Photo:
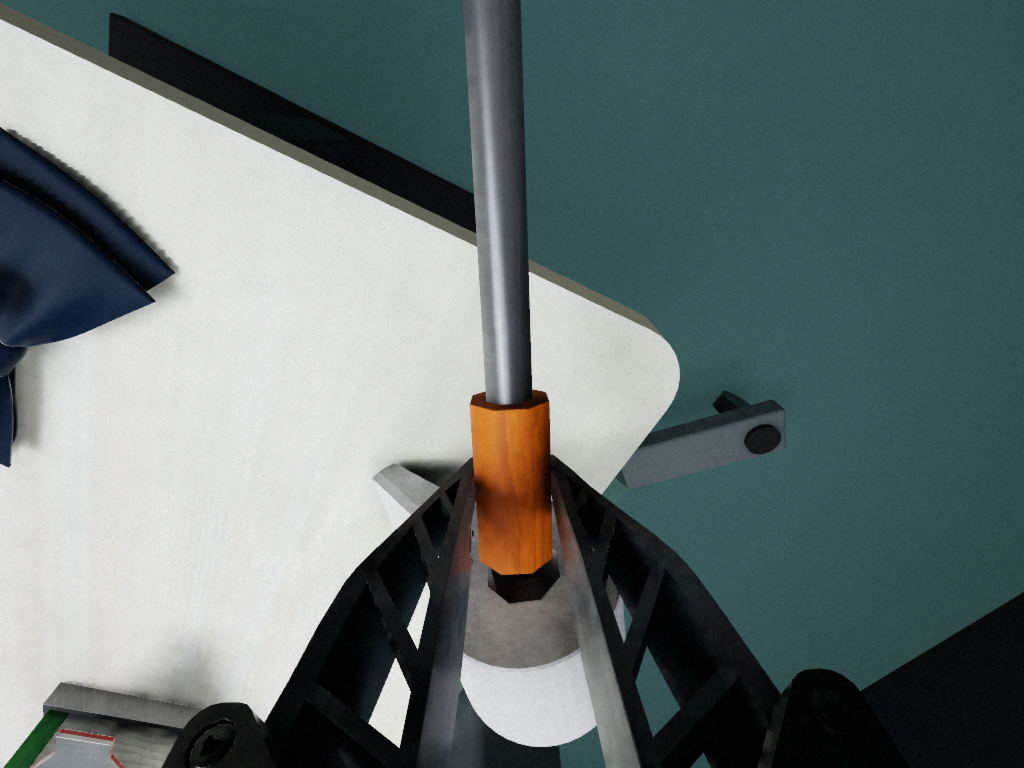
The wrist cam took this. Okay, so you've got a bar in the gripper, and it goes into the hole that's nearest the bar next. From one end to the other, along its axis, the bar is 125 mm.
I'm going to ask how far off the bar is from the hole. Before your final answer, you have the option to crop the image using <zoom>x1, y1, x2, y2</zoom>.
<zoom>230, 230, 700, 700</zoom>
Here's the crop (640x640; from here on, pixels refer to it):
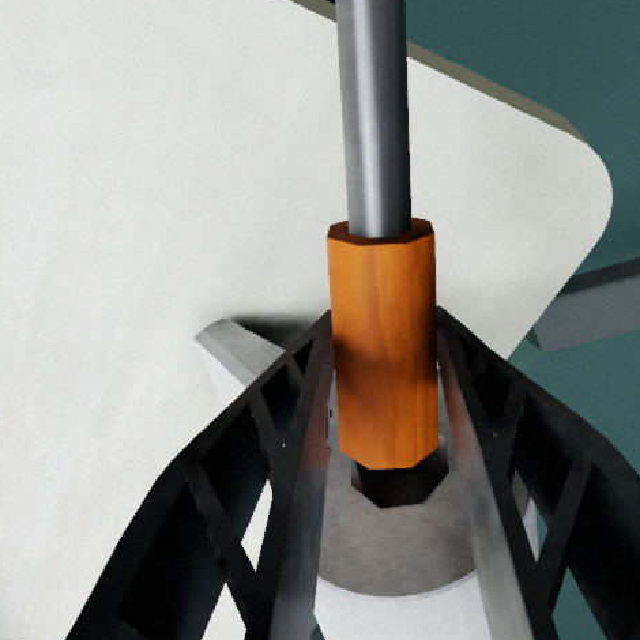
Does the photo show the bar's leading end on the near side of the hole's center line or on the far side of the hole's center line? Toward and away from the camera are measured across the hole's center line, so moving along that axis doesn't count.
Near side
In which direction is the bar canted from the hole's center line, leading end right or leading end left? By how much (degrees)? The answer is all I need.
Left, 10°
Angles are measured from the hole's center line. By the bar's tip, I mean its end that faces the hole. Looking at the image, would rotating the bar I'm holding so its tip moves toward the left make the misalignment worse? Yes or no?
Yes
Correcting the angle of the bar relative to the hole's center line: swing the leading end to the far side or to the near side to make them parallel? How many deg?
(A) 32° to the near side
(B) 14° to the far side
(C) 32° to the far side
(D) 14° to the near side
B
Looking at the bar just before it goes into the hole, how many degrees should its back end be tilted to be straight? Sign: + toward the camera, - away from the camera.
+14°
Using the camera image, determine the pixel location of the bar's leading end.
(389, 437)
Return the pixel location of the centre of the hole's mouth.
(398, 460)
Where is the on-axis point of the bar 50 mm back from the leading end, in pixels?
(377, 159)
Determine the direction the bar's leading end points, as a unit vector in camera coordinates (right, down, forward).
[0.04, 0.97, 0.25]
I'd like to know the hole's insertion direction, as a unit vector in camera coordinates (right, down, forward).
[0.17, 0.85, 0.49]
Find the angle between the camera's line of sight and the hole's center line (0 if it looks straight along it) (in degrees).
38°
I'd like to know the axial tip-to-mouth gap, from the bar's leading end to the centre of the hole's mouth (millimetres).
15 mm
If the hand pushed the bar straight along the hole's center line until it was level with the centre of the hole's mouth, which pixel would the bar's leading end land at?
(402, 490)
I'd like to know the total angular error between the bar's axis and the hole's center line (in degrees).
17°
